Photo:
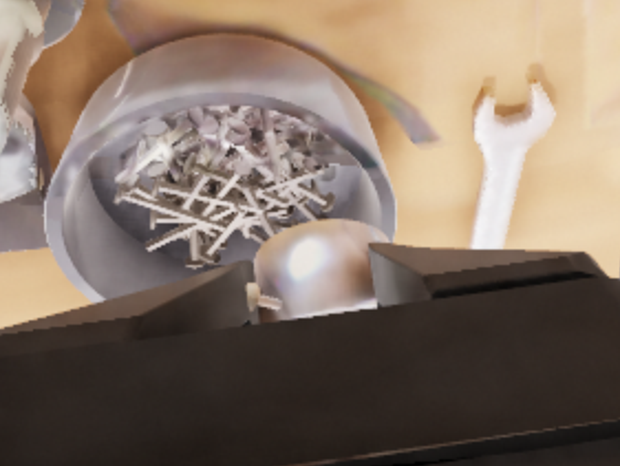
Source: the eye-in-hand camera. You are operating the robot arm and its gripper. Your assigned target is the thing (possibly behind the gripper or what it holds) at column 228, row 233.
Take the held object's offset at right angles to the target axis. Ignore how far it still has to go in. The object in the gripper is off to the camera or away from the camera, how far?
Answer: To the camera, 4.8 mm.

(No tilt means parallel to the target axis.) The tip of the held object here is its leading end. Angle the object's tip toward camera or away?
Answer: away

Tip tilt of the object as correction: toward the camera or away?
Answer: As correction, the tip should be tilted 11.9° away from the camera.

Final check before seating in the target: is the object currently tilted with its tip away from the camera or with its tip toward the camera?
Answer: It is tilted with its tip 11.9° toward the camera.

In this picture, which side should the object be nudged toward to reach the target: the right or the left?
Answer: It should be nudged toward the left.

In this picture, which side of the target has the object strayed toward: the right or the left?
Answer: It has strayed toward the right.
